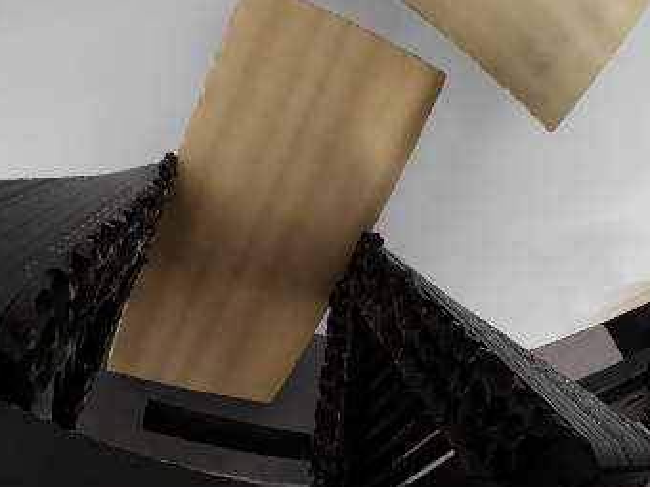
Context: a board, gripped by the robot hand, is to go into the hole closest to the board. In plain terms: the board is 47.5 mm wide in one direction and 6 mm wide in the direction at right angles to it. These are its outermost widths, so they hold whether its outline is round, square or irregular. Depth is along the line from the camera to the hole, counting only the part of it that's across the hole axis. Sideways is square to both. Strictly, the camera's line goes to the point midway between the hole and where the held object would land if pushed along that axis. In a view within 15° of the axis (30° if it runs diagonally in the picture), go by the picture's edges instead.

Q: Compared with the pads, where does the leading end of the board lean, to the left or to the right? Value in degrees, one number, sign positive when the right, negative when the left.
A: 0
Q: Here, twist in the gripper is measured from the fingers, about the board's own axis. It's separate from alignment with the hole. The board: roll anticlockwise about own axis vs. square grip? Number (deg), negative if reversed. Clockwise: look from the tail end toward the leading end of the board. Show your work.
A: Across its leading end, its midline runs from (107, 362) to (269, 396)
Square in the fingers, that would run from (109, 353) to (270, 405)
So it's rolled about 9° anticlockwise
Answer: 9
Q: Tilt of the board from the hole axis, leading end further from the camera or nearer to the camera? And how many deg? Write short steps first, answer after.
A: If it were straight, the board would be seen about 34° from end-on
It's seen about 47° from end-on
Its tail end leans 47 - 34 = 13° further from the camera, so its leading end points nearer to the camera
Answer: nearer, 13°
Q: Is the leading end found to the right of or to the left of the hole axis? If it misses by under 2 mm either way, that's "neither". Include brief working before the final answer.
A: Leading end at (191, 382), hole at (232, 434)
Gap along the axis ≈ 9.4 mm
Pushed straight in, it lands at (182, 397)
Its miss has a component of 61.9 px to the left
Scale that way ≈ 3.45 px/mm
Offset = 61.9 / 3.45 = 17.9 mm
Answer: left
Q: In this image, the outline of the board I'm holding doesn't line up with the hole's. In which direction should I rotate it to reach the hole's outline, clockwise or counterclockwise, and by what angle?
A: Clockwise, 5°.
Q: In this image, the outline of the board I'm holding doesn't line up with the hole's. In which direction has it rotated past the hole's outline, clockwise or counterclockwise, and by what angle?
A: Counterclockwise, 5°.
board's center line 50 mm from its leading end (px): (263, 231)
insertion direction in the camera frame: [-0.38, 0.78, 0.49]
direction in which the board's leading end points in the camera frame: [-0.38, 0.88, 0.28]
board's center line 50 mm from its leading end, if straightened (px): (264, 261)
